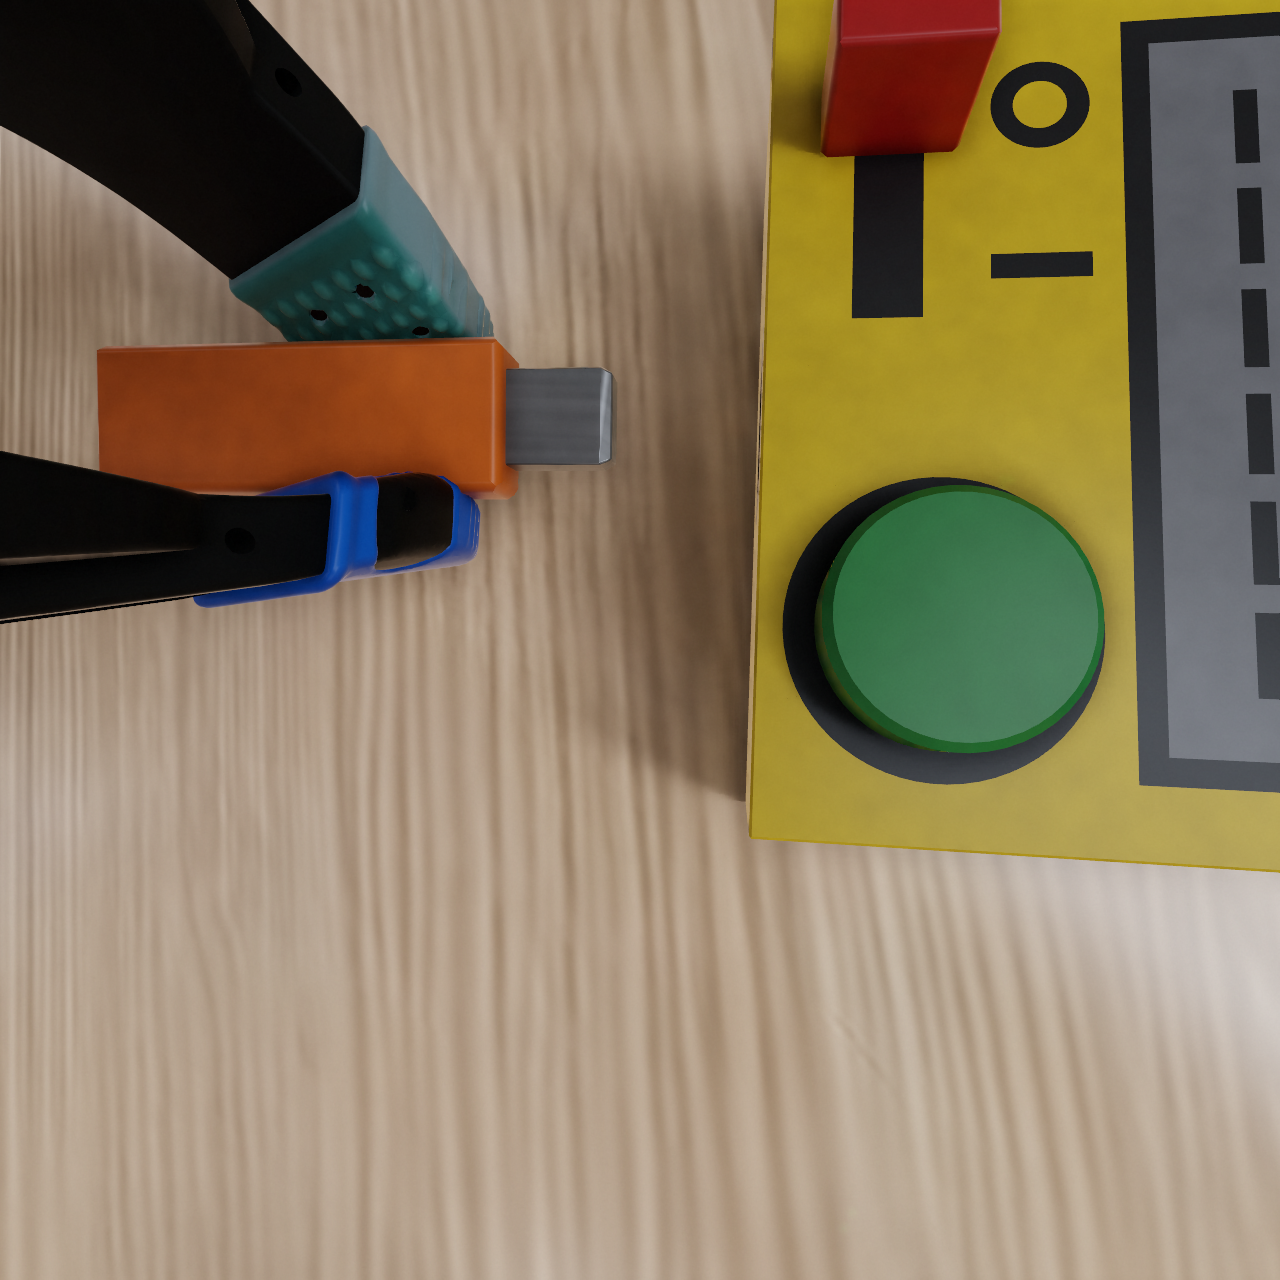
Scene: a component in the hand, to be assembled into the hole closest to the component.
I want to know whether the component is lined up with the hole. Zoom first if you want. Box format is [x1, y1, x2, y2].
[400, 150, 950, 700]
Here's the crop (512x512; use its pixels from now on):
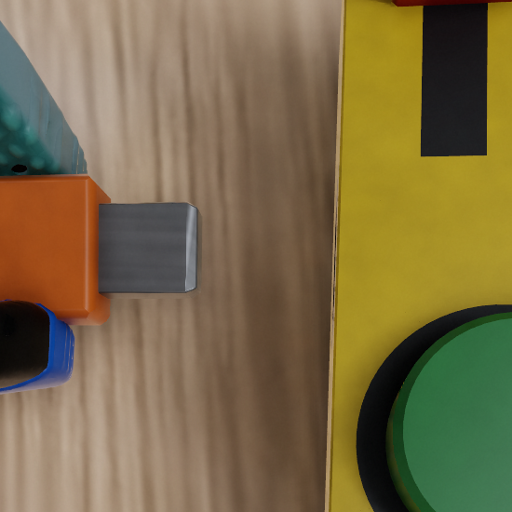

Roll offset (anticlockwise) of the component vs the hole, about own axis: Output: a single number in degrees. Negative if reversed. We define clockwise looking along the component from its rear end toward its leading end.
-9.9

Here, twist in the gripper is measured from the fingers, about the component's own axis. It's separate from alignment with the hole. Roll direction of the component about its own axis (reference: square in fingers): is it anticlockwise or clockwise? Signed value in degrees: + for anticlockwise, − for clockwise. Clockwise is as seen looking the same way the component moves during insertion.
-10.5

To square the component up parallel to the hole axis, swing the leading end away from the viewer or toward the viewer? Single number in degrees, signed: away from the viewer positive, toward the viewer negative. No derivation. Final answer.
-0.4

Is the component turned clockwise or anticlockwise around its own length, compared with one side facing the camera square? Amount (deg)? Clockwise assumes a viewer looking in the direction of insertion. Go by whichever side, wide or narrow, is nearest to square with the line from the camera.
12.5 degrees anticlockwise
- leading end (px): (200, 251)
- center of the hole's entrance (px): (334, 261)
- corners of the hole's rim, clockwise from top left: (337, 200), (334, 301), (332, 318), (335, 223)
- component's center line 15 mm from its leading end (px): (97, 252)
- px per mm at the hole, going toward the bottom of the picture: 7.2
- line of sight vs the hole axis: 89.2 degrees
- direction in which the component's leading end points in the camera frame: [0.99, 0.02, -0.12]
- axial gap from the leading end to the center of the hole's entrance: 19 mm
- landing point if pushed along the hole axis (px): (335, 250)
